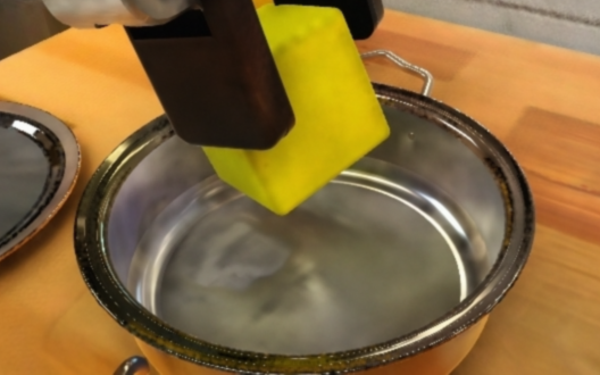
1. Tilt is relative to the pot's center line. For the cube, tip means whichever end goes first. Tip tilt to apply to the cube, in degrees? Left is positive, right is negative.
+20.7°

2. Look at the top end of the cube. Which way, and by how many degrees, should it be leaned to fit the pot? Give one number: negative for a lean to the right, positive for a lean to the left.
-20.7°

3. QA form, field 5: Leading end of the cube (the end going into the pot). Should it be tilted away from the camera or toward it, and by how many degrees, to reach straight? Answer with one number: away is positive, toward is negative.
7.0°

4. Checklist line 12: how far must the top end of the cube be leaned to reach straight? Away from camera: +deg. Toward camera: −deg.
-7.0°

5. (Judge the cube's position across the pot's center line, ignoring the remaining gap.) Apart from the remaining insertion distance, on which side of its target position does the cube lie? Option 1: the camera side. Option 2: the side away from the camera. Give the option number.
1

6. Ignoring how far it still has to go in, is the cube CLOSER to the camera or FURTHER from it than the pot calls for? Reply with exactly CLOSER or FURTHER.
CLOSER

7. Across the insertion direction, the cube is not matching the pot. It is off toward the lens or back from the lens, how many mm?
Toward the lens, 4 mm.
